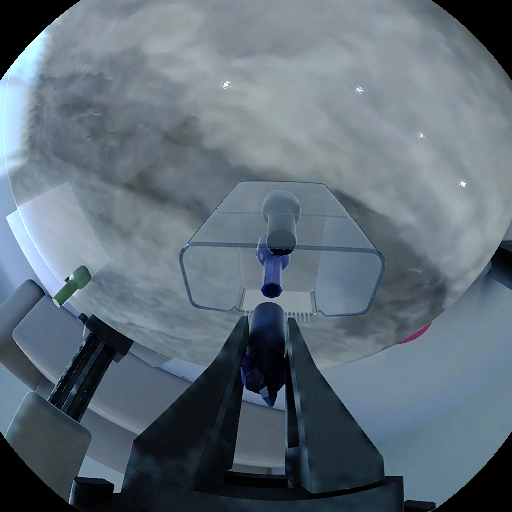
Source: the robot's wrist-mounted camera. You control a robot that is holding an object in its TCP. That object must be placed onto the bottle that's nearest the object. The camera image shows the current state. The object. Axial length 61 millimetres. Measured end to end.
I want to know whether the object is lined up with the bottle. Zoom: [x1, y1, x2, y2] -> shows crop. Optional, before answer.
[160, 240, 360, 440]
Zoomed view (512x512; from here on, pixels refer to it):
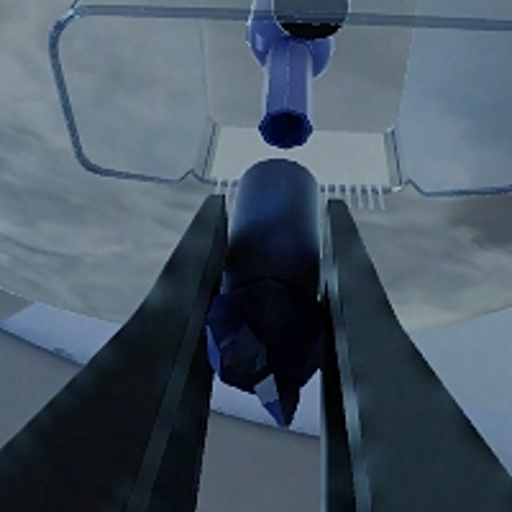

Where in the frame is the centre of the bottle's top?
(285, 129)

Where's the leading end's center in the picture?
(278, 193)

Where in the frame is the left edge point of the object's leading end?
(236, 190)

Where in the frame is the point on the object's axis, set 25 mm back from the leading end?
(272, 259)

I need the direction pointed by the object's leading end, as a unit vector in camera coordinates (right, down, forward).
[0.10, -0.30, 0.95]

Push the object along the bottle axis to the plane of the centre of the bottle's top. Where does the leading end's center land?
(284, 121)

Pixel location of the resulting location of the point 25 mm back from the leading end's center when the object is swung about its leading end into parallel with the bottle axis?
(270, 277)

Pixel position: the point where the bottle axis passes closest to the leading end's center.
(279, 201)

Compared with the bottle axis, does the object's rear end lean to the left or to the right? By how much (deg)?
0.2° right

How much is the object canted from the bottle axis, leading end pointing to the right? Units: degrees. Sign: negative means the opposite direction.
-0.2

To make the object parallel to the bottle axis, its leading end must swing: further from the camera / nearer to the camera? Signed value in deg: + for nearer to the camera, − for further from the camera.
13.7

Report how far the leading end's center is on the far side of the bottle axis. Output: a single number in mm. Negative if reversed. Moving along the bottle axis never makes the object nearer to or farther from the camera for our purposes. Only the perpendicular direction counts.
-3

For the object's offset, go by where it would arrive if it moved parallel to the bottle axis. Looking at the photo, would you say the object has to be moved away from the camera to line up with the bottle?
Yes

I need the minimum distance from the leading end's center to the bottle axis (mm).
3
